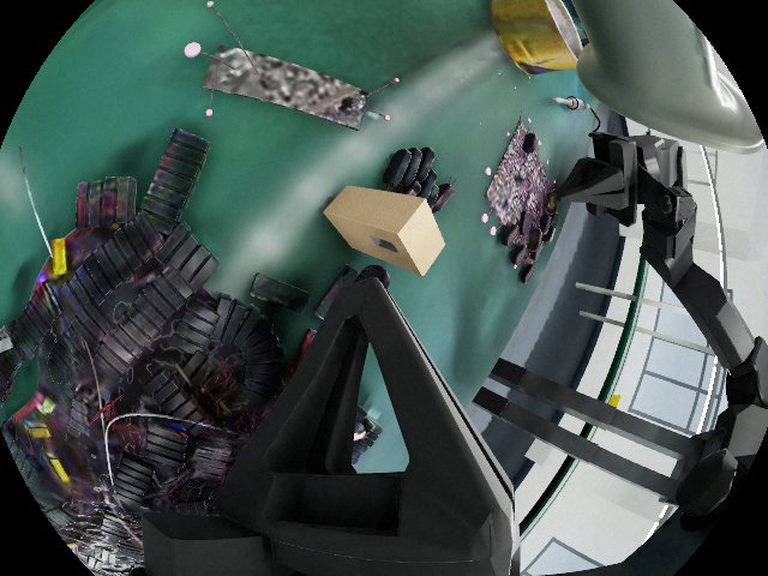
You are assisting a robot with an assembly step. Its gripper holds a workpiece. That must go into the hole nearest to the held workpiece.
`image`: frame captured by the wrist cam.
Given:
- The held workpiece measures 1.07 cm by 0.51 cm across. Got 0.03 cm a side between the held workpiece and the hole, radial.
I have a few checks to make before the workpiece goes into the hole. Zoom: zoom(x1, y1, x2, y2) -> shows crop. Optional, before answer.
zoom(330, 190, 450, 310)
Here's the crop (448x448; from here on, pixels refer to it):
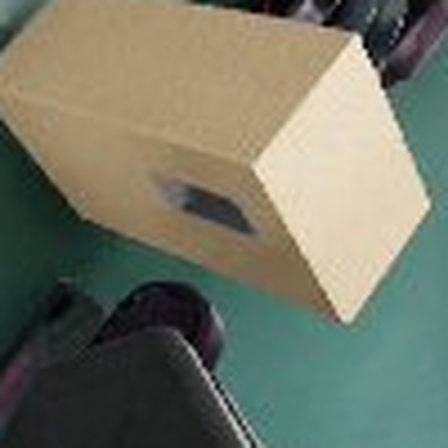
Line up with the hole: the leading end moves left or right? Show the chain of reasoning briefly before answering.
Leading end at [194, 295], hole at [203, 204]
Gap along the axis ≈ 8.6 mm
Pushed straight in, it lands at [247, 226]
Its miss has a component of 47.8 px right
Scale that way ≈ 10.36 px/mm
Offset = 47.8 / 10.36 = 4.6 mm
Answer: left
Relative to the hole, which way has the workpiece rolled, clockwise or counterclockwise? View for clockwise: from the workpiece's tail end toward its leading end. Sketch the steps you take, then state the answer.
Across its leading end, its midline runs from [163, 279] to [227, 311]
Matched to the hole, that would run from [165, 282] to [225, 308]
So it's rolled about 8° clockwise
Answer: clockwise
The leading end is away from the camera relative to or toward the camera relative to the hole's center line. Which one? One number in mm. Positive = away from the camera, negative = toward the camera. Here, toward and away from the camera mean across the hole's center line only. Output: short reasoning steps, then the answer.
Leading end at [194, 295], hole at [203, 204]
Gap along the axis ≈ 8.6 mm
Pushed straight in, it lands at [247, 226]
Its miss has a component of 9.4 px toward the camera
Scale that way ≈ 3.48 px/mm
Offset = 9.4 / 3.48 = 2.7 mm
Answer: -2.7
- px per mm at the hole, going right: 10.2
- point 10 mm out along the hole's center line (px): [142, 282]
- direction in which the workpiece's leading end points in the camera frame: [0.58, -0.79, 0.21]
